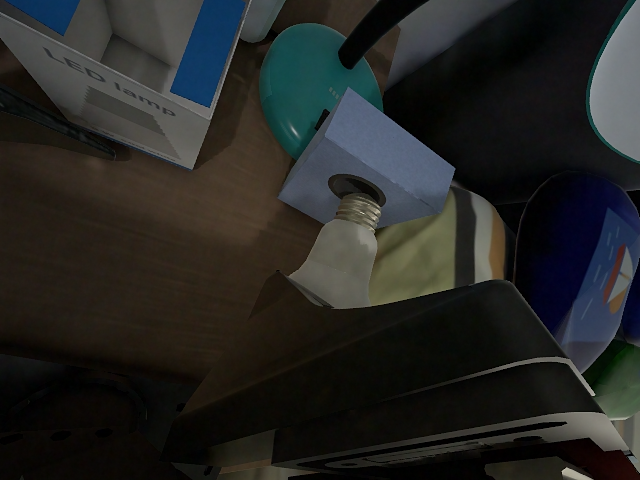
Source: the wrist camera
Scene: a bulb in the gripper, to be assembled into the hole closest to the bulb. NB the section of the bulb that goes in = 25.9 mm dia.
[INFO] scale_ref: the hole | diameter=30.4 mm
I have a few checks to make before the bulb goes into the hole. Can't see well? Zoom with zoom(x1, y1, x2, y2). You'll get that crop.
zoom(250, 120, 470, 340)
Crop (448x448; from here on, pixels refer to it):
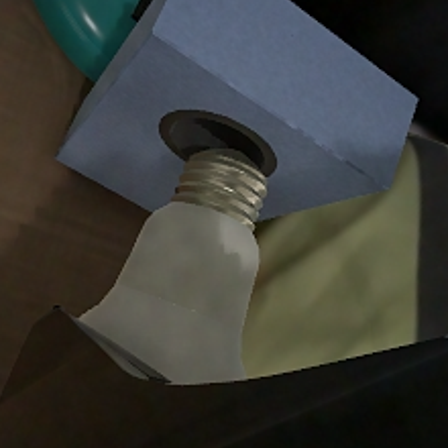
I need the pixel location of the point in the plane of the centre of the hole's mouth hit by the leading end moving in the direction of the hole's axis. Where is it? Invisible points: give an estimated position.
(235, 151)
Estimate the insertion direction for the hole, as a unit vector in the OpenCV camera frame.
[0.39, -0.89, 0.24]
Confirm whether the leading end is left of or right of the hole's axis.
Right
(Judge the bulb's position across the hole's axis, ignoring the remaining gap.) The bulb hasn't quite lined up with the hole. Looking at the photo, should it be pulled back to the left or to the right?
It should be pulled back to the left.
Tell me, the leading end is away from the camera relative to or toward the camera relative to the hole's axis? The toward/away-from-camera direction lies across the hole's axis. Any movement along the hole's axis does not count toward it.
Toward
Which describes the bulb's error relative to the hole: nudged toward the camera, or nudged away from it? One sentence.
It's nudged toward the camera.
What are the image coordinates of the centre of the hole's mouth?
(216, 148)
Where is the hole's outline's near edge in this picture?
(225, 123)
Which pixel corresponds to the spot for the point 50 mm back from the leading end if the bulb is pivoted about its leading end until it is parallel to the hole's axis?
(171, 308)
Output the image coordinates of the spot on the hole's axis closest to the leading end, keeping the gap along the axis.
(214, 151)
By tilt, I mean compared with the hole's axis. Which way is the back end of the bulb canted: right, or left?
It's canted right.
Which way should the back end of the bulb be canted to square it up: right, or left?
It should be canted left.
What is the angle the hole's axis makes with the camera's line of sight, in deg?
63 deg
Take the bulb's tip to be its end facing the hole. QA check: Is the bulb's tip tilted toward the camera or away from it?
The tip is tilted 6° toward the camera.
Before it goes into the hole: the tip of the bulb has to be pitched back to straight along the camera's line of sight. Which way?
Away from the lens
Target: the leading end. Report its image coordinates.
(233, 154)
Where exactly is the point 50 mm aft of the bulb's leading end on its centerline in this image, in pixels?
(176, 311)
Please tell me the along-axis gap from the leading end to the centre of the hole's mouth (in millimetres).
1.0 mm
